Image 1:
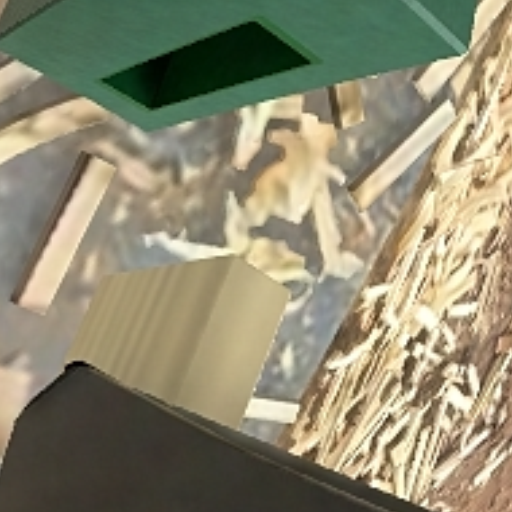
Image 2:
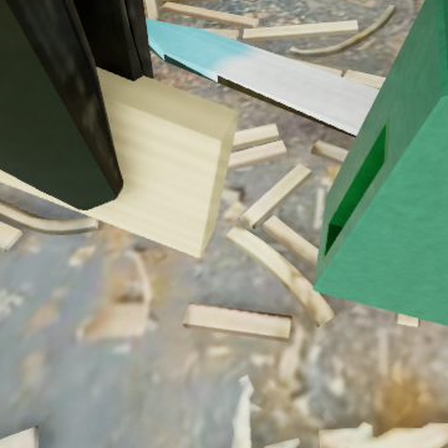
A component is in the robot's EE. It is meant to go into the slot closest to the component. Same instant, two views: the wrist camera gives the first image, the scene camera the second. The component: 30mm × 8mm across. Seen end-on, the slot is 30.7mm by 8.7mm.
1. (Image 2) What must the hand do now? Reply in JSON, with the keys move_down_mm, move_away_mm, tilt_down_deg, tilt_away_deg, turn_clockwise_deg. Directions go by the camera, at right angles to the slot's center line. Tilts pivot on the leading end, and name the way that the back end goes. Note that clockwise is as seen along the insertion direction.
{"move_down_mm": -5.4, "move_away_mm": 4.9, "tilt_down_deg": 6, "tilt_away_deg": -3, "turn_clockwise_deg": 6}
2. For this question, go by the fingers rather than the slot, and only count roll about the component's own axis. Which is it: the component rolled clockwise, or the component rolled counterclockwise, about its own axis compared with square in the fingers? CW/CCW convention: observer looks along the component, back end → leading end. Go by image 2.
counterclockwise
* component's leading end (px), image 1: [186, 281]
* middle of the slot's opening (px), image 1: [195, 71]
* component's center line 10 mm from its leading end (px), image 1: [152, 362]
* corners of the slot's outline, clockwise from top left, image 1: [99, 80], [253, 19], [313, 63], [151, 110]
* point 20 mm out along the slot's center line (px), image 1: [142, 227]
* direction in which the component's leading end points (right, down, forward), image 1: [0.39, -0.89, 0.24]
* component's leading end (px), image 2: [217, 194]
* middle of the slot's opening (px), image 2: [351, 198]
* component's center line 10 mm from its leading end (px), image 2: [163, 173]
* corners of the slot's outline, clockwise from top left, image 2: [386, 122], [384, 162], [324, 257], [329, 223]
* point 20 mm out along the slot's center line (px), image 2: [246, 170]
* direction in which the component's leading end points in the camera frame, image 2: [0.93, 0.36, -0.01]
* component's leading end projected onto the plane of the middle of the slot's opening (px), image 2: [349, 229]
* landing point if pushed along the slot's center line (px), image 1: [243, 99]
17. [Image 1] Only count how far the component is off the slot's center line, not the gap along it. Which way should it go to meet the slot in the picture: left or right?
Left
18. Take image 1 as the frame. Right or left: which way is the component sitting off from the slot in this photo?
right
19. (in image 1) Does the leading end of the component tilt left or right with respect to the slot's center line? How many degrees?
5° right
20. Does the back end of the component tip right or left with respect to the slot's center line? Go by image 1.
left
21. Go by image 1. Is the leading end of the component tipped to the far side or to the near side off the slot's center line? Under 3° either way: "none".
far side
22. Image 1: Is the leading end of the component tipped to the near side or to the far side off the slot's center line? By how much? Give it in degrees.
4° to the far side
